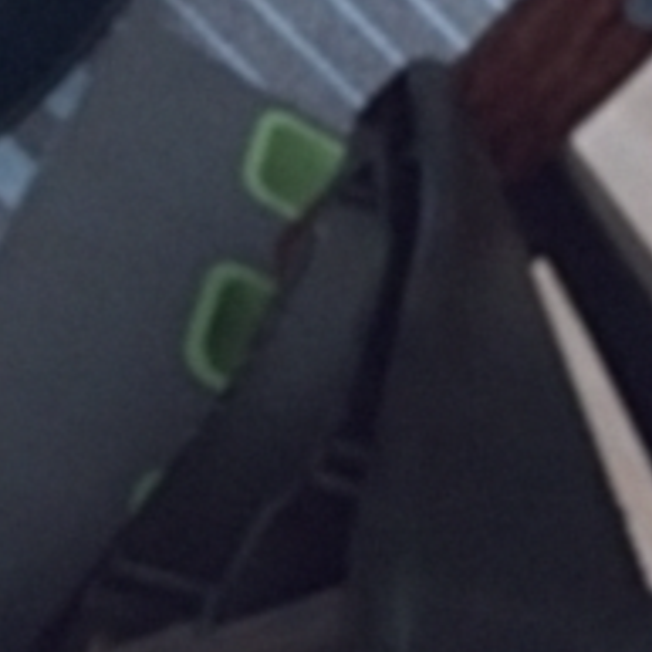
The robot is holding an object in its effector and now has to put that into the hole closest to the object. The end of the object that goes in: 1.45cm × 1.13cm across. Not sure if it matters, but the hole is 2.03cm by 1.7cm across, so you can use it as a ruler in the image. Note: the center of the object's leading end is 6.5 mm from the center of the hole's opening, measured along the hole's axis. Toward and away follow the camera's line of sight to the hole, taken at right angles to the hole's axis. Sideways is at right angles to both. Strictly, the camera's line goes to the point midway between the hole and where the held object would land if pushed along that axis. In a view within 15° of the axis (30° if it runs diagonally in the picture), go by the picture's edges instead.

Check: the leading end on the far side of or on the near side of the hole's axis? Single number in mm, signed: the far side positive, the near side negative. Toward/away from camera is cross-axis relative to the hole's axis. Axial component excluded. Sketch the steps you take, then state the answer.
Leading end at (316, 283), hole at (279, 349)
Gap along the axis ≈ 6.5 mm
Pushed straight in, it lands at (291, 308)
Its miss has a component of 37.8 px to the far side
Scale that way ≈ 5.37 px/mm
Offset = 37.8 / 5.37 = 7.0 mm
Answer: 7.0

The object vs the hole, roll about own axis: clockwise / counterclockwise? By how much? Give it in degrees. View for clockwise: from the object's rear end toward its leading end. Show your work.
Across its leading end, its midline runs from (268, 268) to (361, 297)
Matched to the hole, that would run from (270, 258) to (360, 307)
So it's rolled about 13° counterclockwise
Answer: counterclockwise, 13°

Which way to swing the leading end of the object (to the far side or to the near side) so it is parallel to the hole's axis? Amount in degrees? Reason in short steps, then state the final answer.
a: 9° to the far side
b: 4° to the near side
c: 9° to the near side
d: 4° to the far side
If it were straight, the object would be seen about 47° from end-on
It's seen about 43° from end-on
Its rear end leans 47 - 43 = 4° to the near side, so its leading end points to the far side
Answer: b

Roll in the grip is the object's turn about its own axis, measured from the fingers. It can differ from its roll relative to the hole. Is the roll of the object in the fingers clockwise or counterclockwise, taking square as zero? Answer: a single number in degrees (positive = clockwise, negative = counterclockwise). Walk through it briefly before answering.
Across its leading end, its midline runs from (268, 268) to (361, 297)
Square in the fingers, that would run from (269, 264) to (361, 301)
So it's rolled about 5° counterclockwise
Answer: -5

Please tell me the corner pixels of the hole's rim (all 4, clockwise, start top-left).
(226, 267), (353, 335), (336, 433), (195, 364)

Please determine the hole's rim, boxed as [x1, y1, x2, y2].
[195, 267, 353, 433]

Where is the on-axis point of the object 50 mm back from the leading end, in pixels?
(562, 51)
